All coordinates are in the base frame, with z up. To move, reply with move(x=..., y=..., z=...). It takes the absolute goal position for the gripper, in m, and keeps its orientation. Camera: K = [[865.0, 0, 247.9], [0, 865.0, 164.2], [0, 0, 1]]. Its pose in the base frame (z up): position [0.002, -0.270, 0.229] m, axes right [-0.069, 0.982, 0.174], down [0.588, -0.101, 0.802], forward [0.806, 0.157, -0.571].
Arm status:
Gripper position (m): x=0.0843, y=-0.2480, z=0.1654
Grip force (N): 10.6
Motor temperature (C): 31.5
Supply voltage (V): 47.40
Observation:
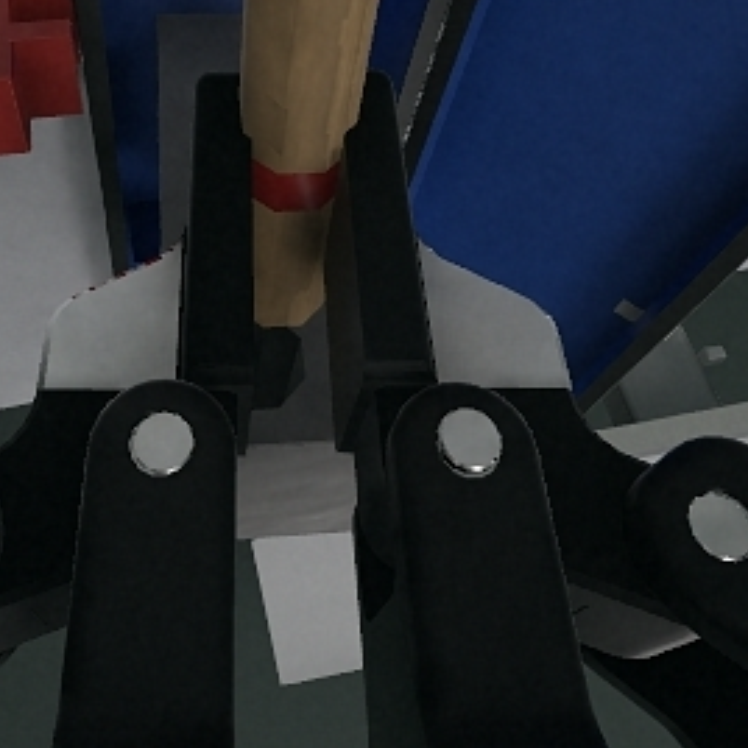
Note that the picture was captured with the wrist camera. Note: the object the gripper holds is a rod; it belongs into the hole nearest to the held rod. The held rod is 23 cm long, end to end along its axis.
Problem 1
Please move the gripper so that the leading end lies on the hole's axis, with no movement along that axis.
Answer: move(x=0.0843, y=-0.2509, z=0.1689)
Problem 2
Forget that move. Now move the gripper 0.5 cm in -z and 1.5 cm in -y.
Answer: move(x=0.0843, y=-0.2630, z=0.1604)
